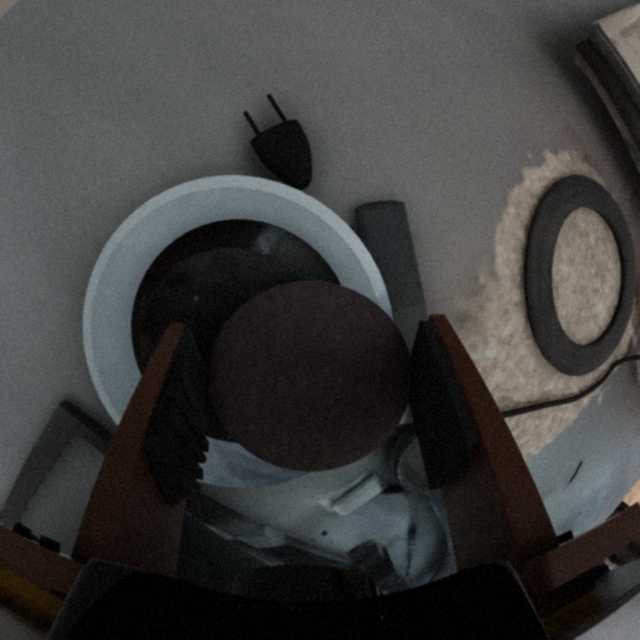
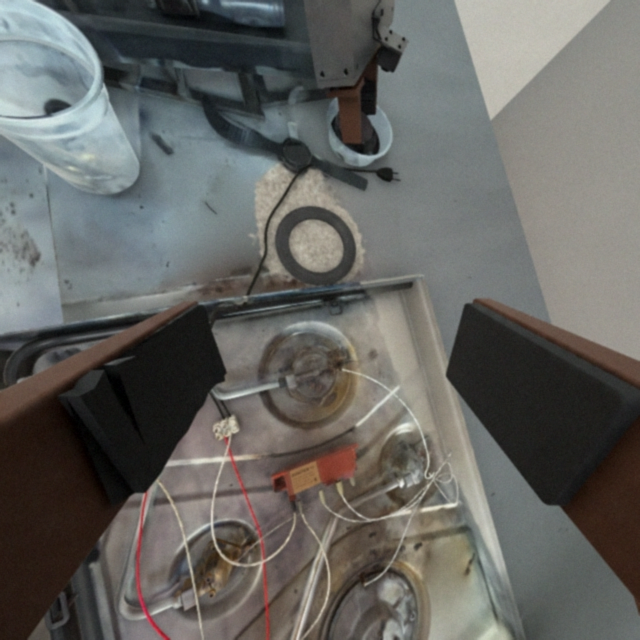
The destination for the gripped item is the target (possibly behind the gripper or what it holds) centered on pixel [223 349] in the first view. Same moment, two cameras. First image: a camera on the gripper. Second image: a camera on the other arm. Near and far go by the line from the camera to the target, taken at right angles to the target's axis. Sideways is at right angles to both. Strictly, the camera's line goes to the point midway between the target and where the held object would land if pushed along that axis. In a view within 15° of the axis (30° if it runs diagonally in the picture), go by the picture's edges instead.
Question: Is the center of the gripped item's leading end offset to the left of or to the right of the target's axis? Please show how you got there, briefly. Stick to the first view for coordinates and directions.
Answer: Leading end at (310, 382), target at (223, 349)
Gap along the axis ≈ 12.7 mm
Pushed straight in, it lands at (307, 368)
Its miss has a component of 86.9 px right
Scale that way ≈ 3.09 px/mm
Offset = 86.9 / 3.09 = 28.1 mm
Answer: Right
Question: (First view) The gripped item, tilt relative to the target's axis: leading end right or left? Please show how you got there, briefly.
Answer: Leading end at (310, 382)
10 mm back along its center line: (310, 396)
If it were straight, that would be at (312, 395)
The difference has a component of 2.3 px left
At about 3.83 px/mm, that's 2.3 / 3.83 = 0.6 mm
Its tail end leans asin(0.6 / 10) = 3° that way, so its leading end points right
Answer: Right
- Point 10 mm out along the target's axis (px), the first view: (216, 358)
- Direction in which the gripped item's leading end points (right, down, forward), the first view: [-0.03, -0.17, 0.99]
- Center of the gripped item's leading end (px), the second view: (354, 126)
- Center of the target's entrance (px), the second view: (361, 125)
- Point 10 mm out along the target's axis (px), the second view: (364, 119)
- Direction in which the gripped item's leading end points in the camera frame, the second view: [-0.28, 0.19, 0.94]
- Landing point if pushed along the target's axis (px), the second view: (350, 134)
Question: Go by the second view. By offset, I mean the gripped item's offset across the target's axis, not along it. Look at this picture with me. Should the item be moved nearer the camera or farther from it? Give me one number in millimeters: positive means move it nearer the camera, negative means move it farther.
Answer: -26.5 mm
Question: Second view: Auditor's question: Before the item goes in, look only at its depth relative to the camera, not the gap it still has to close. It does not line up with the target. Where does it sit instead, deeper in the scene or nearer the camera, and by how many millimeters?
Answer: Nearer the camera, 26.5 mm
